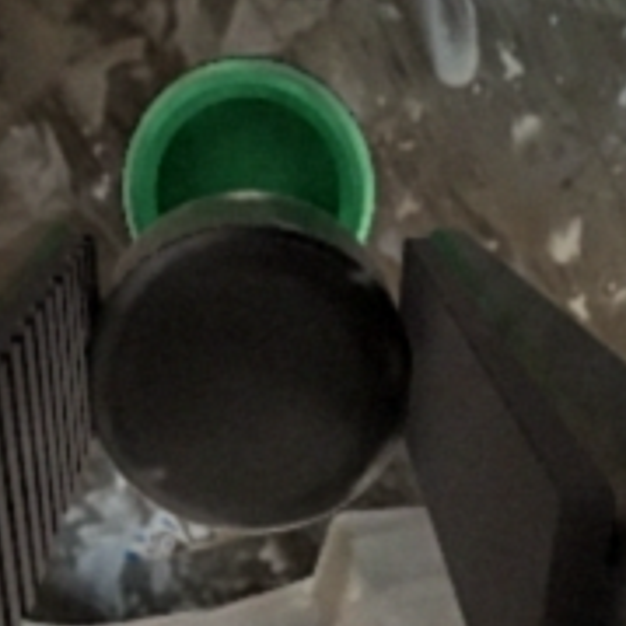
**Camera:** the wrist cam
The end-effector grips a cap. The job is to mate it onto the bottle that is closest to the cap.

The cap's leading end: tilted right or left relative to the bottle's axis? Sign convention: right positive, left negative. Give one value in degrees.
-0.8

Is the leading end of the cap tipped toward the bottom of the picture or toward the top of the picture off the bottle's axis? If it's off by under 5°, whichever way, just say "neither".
Up

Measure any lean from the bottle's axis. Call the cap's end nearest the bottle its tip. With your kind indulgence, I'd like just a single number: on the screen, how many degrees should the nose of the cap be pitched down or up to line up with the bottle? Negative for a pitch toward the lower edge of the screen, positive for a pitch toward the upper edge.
-10.2°

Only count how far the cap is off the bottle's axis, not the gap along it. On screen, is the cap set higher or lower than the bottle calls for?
lower

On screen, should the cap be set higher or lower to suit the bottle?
higher

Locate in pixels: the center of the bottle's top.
[247, 197]

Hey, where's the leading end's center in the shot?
[249, 340]

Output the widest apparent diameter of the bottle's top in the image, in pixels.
246

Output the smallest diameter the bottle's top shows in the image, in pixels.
232

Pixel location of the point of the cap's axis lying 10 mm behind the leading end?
[250, 370]

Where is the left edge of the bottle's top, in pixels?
[128, 197]

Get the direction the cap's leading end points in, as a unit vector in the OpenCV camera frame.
[-0.06, -0.46, 0.88]

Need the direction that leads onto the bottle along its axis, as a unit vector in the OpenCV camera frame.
[-0.05, -0.30, 0.95]

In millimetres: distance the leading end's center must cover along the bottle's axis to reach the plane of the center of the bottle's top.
Can't tell exactly from nearly end-on: probably 1 to 14 mm. A side view would settle it.

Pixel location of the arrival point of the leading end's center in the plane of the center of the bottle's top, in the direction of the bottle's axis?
[249, 336]

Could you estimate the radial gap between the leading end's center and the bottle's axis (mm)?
17
